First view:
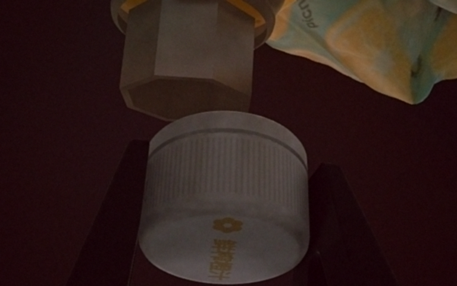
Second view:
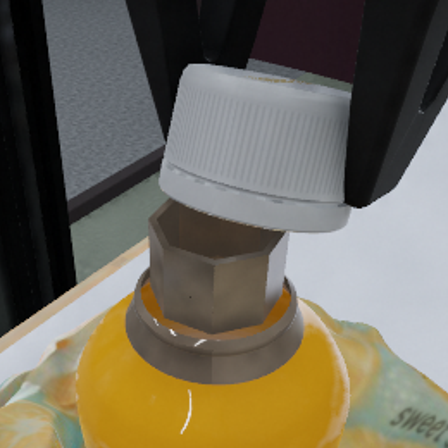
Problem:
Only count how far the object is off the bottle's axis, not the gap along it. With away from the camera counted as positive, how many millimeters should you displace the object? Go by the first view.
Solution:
-5.4 mm
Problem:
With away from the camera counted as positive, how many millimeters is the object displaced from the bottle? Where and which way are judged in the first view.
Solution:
5.4 mm
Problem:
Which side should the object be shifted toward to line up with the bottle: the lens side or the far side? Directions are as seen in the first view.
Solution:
the lens side
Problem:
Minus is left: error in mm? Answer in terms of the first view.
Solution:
8.5 mm
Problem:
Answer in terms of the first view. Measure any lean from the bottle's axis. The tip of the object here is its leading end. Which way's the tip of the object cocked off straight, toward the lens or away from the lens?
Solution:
Away
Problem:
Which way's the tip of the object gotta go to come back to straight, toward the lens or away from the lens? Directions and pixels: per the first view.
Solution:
Toward
